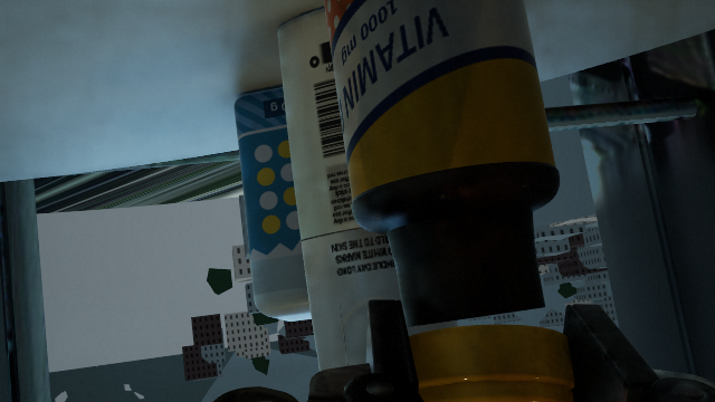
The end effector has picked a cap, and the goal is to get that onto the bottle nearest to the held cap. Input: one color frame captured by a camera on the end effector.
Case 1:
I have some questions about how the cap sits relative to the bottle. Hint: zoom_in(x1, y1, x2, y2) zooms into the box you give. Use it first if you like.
zoom_in(350, 142, 610, 402)
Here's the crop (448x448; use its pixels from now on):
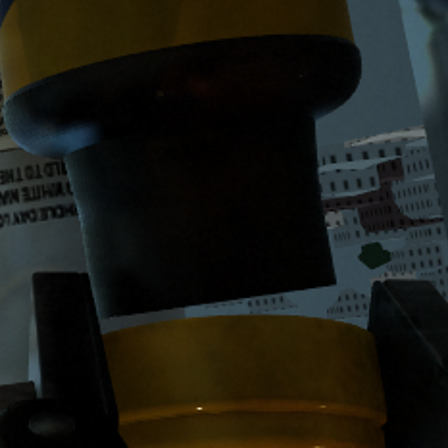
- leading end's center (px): (218, 354)
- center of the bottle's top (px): (215, 303)
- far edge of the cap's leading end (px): (221, 386)
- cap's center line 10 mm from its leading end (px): (225, 432)
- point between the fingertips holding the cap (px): (222, 346)
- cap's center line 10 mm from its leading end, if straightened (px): (231, 433)
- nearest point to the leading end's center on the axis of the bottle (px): (223, 353)
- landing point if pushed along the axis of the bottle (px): (210, 304)
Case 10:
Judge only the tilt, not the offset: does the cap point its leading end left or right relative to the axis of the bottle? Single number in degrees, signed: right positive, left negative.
+4
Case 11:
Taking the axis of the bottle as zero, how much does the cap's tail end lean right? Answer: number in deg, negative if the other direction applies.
-4
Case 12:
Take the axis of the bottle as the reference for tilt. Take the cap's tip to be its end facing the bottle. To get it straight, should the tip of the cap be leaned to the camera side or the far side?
Lean it 15° to the camera side.
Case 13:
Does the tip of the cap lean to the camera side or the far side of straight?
It leans to the far side, by 15°.
